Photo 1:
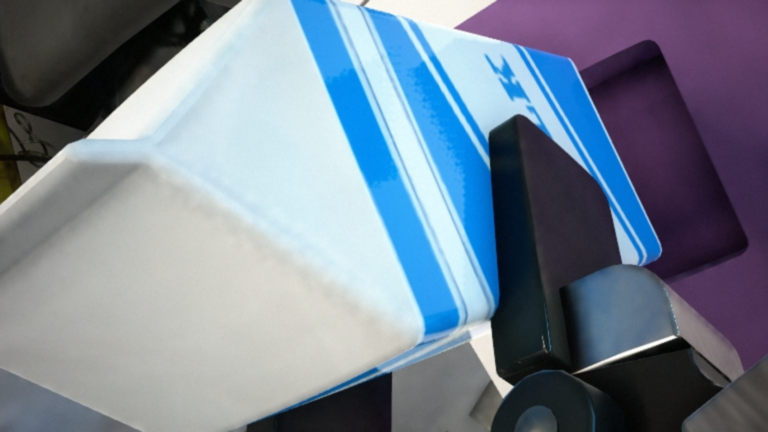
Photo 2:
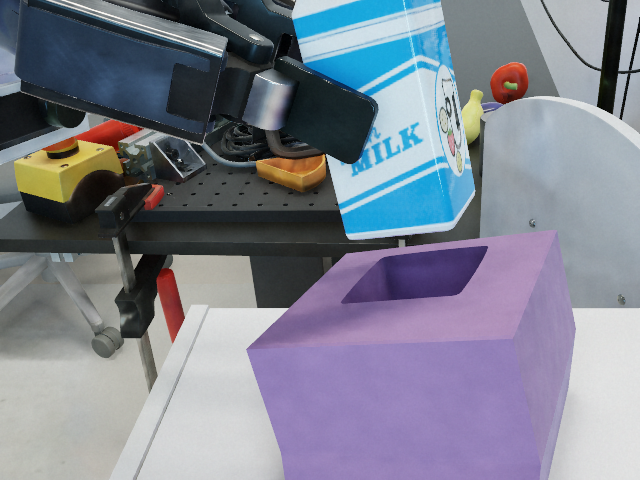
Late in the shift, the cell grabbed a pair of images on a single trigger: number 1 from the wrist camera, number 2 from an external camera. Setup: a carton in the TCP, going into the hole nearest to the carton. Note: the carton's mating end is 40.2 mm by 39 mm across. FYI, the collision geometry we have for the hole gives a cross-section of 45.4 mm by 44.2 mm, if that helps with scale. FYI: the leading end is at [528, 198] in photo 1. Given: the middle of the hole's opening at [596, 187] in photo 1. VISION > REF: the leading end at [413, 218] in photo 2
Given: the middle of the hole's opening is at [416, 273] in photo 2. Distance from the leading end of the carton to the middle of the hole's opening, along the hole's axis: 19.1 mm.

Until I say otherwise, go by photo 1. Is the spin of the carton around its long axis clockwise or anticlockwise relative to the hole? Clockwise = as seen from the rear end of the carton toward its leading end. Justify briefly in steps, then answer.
Across its leading end, its midline runs from [487, 107] to [572, 294]
Matched to the hole, that would run from [491, 105] to [568, 296]
So it's rolled about 2° anticlockwise
Answer: Anticlockwise
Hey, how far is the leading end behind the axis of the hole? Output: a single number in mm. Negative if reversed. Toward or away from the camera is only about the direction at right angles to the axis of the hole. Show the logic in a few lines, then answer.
Photo 1: leading end at [528, 198], hole at [596, 187]
Photo 2: leading end at [413, 218], hole at [416, 273]
Let g be the gap along the axis, d the offset away from photo 1's camera, and s the offset downward in photo 1
s ≈ -0.5 mm
In photo 1 it looks 12.3 mm out along the axis: 0.35 g + 0.94 d = 12.3
In photo 2 it looks 19.5 mm out along the axis: 0.94 g + 0.28 d + 0.2 s = 19.5
Solving: g = 19.1 mm, d = 6.0 mm
Answer: 6.0
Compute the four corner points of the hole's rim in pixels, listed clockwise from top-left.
[466, 132], [652, 31], [754, 254], [547, 327]
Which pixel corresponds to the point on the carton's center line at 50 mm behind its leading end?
[370, 215]
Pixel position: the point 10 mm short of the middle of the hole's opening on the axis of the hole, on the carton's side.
[578, 191]
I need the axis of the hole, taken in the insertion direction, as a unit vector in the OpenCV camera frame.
[0.57, -0.10, 0.82]
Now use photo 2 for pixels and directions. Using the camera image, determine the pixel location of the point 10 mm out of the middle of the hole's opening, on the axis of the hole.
[410, 247]
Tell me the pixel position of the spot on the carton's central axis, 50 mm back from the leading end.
[383, 79]
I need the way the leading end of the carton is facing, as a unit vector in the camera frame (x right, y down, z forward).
[0.24, 0.93, 0.29]
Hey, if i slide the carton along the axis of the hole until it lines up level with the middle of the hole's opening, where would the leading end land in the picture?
[426, 266]
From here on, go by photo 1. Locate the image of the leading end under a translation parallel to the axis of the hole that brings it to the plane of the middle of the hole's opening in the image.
[568, 190]
